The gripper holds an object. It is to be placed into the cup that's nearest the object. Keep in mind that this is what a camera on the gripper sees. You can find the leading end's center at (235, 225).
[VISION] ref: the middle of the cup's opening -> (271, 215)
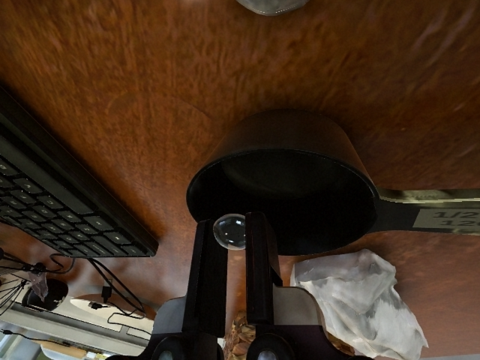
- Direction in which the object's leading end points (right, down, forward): [0.09, -0.62, 0.78]
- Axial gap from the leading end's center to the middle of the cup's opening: 11.2 mm
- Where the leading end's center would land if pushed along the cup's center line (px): (241, 204)
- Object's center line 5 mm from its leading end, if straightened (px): (233, 236)
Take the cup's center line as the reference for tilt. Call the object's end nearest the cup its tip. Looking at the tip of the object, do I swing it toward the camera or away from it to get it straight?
Toward
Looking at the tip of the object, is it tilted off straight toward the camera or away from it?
Away
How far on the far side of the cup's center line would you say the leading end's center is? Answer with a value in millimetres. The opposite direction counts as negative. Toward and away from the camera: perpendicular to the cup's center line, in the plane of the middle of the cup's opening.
-4.1
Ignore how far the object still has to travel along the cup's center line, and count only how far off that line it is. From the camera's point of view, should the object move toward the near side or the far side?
Toward the far side.
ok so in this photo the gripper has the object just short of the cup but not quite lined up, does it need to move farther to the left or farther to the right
farther to the right
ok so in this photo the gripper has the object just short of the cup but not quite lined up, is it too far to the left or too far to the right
too far to the left
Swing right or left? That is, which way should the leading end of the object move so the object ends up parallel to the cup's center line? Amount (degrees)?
5.5 deg right
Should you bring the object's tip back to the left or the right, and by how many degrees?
The right, 5.5°
